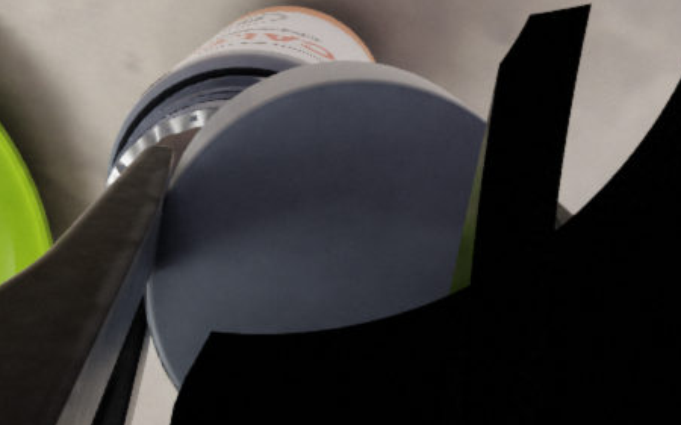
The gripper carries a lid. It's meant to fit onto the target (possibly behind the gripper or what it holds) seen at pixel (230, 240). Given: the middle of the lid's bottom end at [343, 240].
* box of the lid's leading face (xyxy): [160, 60, 519, 406]
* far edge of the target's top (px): [202, 360]
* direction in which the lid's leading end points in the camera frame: [-0.09, -0.17, 0.98]
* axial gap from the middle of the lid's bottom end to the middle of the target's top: 10.4 mm
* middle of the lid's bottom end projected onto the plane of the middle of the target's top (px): [345, 214]
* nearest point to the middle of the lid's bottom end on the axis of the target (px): [218, 267]
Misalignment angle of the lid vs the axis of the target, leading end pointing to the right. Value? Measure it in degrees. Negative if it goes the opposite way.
-6
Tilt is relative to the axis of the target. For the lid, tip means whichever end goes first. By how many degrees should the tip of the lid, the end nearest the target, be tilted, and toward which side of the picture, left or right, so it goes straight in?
6° to the right
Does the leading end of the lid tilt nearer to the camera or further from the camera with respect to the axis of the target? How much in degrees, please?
further, 5°
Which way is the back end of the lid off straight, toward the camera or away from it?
Toward the camera, by 5°.
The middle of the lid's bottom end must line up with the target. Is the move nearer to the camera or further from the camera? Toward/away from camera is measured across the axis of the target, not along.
further
